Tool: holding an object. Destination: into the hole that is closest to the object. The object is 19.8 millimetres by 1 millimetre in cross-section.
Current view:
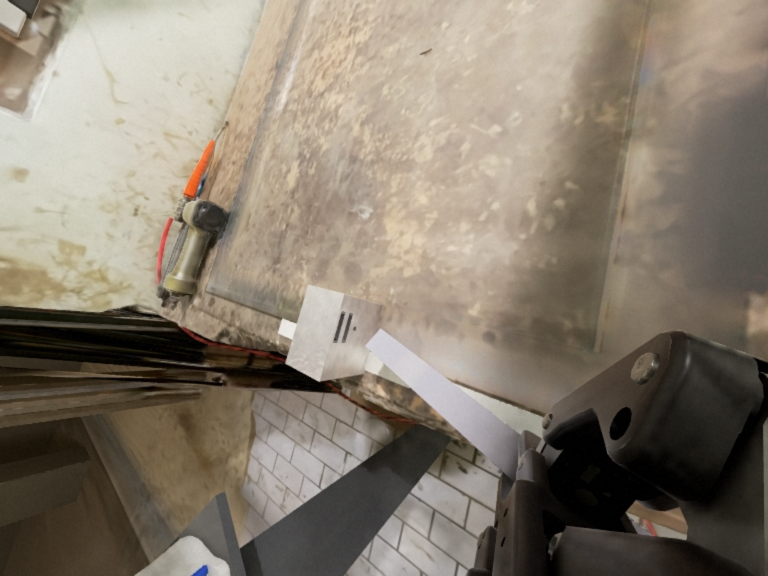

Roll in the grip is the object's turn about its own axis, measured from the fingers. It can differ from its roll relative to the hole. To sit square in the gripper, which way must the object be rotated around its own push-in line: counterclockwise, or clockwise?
It must be rotated counterclockwise, by 24 degrees.
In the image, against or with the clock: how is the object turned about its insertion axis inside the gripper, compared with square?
with the clock
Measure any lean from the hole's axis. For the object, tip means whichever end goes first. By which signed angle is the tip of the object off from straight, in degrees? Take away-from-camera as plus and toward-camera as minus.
+13°
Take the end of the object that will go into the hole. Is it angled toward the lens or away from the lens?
Away from the lens
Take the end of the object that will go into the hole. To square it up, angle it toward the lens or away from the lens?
Toward the lens
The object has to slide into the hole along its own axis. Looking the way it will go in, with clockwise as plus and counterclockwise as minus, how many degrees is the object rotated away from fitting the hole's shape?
+25°
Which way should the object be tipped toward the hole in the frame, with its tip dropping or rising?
dropping
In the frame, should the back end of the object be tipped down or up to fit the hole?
up
